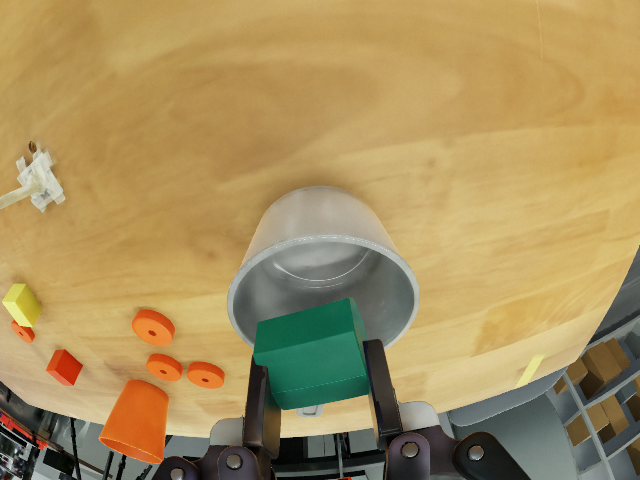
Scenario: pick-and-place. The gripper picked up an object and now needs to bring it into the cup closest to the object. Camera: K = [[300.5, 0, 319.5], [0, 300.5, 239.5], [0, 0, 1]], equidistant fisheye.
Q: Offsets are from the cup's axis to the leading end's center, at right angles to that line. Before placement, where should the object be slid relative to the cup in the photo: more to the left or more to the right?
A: It should be slid more to the right.

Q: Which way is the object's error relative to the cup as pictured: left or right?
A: Left

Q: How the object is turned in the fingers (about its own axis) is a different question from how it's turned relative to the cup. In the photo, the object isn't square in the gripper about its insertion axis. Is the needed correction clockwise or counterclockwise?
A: Clockwise
